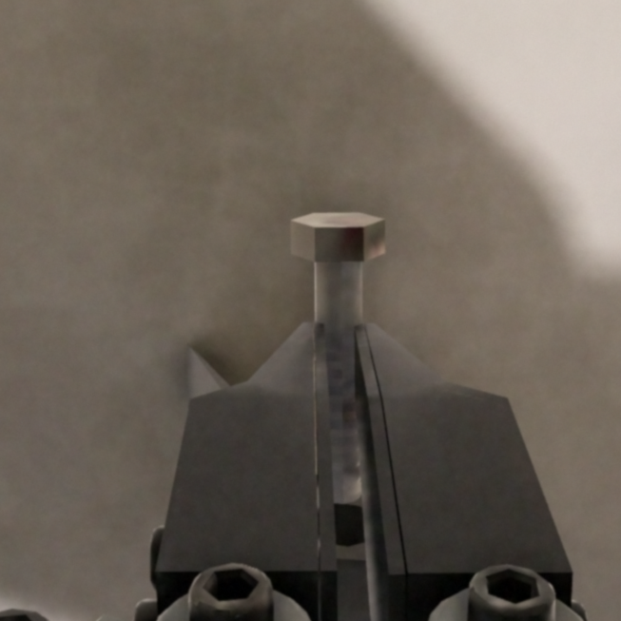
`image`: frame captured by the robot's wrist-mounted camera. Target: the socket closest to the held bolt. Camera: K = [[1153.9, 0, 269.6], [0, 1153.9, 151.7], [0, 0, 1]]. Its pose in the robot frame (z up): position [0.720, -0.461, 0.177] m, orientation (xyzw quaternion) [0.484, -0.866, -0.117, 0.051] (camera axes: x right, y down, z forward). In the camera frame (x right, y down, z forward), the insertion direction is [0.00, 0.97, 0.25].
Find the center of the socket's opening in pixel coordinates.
[342, 524]
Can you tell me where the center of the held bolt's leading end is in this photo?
[339, 495]
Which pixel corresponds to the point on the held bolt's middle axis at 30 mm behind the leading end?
[338, 248]
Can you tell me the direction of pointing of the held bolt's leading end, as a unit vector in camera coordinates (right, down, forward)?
[0.01, 0.99, 0.11]
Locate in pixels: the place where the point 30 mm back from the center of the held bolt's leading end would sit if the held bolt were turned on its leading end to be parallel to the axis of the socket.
[342, 258]
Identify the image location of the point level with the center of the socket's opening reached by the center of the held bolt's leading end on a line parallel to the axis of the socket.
[339, 524]
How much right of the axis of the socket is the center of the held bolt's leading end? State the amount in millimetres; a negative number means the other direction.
-0.3
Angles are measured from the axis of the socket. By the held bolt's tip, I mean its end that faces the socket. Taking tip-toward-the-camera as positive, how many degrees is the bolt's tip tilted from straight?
7.9 degrees
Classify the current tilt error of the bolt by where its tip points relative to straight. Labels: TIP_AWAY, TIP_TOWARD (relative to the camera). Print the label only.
TIP_TOWARD
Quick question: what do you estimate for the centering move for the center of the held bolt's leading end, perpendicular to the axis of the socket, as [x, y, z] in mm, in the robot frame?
[-0.2, -0.3, -0.2]
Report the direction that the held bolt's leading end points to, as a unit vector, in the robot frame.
[-0.85, 0.51, 0.14]
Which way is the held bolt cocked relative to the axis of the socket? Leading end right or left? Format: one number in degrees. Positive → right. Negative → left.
1.1
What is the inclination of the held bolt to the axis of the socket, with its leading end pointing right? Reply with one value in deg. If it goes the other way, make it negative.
1.1
